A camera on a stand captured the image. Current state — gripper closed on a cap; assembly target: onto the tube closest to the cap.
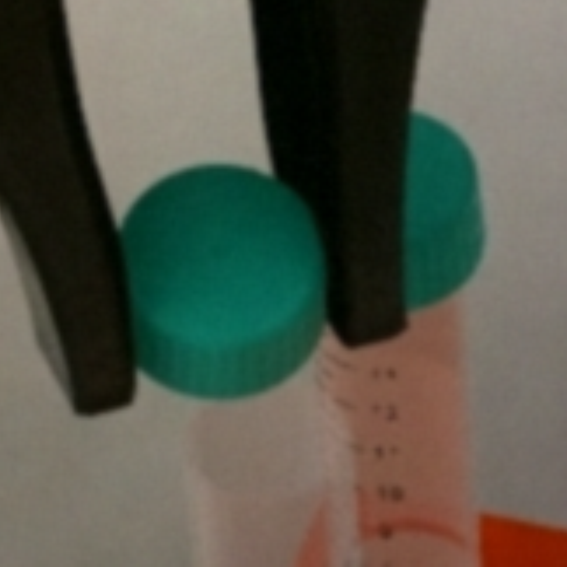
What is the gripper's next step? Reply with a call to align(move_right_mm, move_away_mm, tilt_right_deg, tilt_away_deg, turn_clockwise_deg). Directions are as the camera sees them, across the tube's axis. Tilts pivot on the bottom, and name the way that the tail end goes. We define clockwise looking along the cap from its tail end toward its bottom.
align(3.5, 4.3, -4, 16, 0)
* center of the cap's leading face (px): (218, 303)
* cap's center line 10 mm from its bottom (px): (220, 255)
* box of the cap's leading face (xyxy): [108, 207, 328, 401]
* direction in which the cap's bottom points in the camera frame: [0.03, 0.51, 0.86]
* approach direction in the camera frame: [0.10, 0.73, 0.68]
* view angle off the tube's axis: 43 deg
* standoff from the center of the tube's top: 25 mm
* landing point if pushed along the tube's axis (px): (233, 475)
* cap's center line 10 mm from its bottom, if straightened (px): (211, 231)
